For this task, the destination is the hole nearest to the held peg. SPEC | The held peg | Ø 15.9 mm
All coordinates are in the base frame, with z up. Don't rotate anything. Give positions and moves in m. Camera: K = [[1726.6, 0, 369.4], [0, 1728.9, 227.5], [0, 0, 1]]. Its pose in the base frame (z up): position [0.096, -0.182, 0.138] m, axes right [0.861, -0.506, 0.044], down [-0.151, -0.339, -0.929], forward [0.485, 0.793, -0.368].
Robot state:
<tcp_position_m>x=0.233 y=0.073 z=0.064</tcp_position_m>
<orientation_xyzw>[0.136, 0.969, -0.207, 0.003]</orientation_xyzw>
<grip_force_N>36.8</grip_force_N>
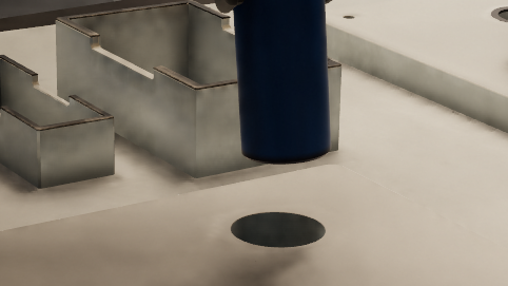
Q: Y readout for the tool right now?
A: 0.073 m
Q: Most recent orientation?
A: [0.136, 0.969, -0.207, 0.003]
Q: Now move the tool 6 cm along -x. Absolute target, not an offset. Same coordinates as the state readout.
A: x=0.173 y=0.073 z=0.064
